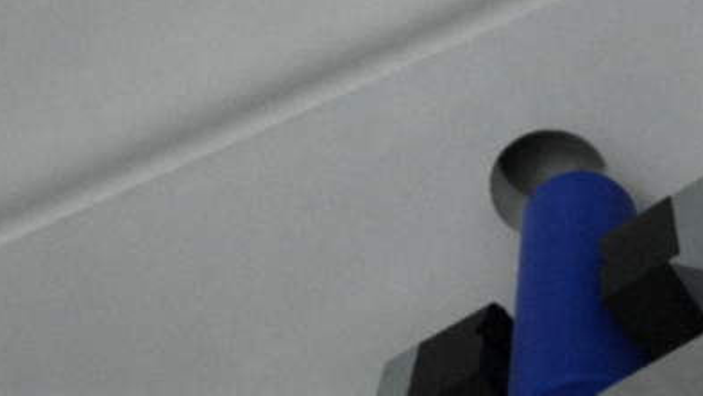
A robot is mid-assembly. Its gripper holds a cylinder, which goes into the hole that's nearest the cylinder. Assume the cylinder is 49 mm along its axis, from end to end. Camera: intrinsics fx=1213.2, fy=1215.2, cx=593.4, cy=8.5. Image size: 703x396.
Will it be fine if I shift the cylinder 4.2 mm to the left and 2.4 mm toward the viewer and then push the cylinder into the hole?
Yes. It's already straight, so go ahead.
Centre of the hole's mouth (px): (550, 187)
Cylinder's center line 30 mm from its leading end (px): (582, 342)
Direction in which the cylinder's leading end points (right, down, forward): [-0.02, -0.27, 0.96]
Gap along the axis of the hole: 6.3 mm
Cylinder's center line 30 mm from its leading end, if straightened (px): (580, 340)
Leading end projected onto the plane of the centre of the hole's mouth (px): (579, 203)
